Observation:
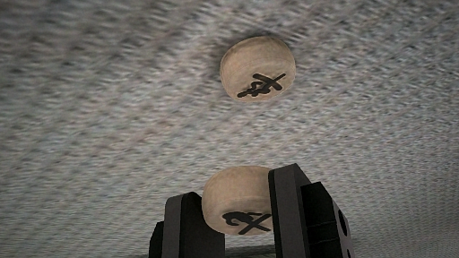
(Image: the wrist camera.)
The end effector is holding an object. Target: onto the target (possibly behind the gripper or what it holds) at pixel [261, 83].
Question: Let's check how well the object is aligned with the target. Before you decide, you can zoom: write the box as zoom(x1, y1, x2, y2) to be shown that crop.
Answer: zoom(100, 18, 340, 258)
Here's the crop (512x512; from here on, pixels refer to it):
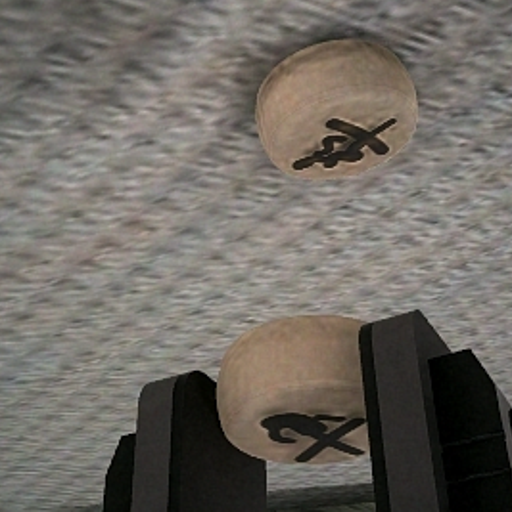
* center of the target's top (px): (344, 140)
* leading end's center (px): (311, 356)
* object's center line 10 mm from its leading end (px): (315, 426)
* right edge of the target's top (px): (419, 121)
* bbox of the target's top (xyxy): [269, 92, 418, 183]
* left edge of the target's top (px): (269, 160)
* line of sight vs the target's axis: 57 degrees
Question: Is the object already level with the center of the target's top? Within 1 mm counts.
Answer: no
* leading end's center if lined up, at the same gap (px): (402, 349)
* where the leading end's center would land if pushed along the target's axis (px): (261, 140)
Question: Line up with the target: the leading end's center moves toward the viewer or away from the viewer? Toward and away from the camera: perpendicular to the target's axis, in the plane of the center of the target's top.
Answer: away
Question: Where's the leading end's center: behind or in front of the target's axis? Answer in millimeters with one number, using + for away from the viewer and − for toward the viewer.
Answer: -5.6
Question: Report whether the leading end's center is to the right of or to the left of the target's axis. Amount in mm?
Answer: left, 12.1 mm
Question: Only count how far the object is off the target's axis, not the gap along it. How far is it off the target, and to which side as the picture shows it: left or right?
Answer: 12.1 mm to the left
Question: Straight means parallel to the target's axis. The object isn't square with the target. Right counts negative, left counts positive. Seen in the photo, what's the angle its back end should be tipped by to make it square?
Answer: -8°
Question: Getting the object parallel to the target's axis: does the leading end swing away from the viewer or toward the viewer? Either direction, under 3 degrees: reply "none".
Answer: toward
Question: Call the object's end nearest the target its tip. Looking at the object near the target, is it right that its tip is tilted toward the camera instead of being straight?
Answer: No
